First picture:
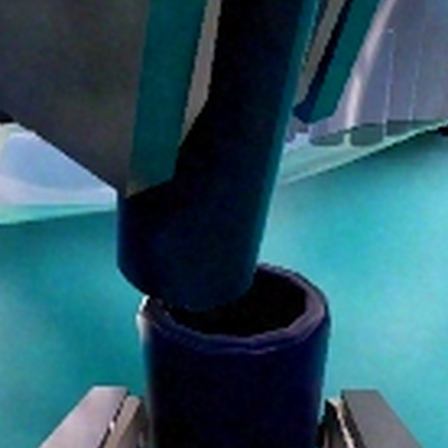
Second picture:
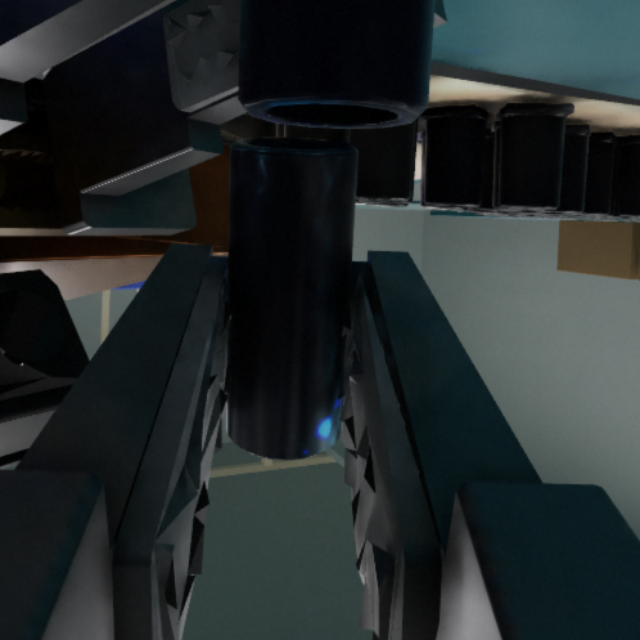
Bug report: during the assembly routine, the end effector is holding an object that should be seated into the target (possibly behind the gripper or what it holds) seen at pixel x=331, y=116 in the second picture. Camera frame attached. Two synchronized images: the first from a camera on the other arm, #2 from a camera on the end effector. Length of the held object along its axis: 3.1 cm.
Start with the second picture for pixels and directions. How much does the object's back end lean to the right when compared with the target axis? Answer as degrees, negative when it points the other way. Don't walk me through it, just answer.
0

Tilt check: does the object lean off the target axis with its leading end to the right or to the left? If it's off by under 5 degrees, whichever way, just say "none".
none

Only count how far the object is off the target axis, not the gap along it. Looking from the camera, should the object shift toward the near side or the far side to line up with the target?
Far side

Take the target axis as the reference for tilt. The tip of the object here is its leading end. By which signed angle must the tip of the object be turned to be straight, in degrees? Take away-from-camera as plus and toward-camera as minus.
+12°

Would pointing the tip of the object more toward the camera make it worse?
Yes

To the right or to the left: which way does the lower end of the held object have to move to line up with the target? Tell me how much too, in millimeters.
3.6 mm right

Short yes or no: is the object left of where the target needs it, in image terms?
Yes
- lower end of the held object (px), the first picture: (185, 270)
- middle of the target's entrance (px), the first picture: (235, 299)
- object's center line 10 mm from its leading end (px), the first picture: (200, 150)
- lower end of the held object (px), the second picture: (294, 143)
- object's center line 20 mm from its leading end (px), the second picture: (287, 334)
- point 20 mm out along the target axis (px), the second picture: (322, 310)
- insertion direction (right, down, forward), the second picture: [0.05, -1.00, -0.02]
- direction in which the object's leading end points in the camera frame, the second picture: [0.04, -0.97, -0.23]
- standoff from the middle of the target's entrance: 3.3 mm
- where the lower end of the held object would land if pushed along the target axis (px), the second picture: (296, 109)
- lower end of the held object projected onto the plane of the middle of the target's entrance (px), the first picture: (187, 304)
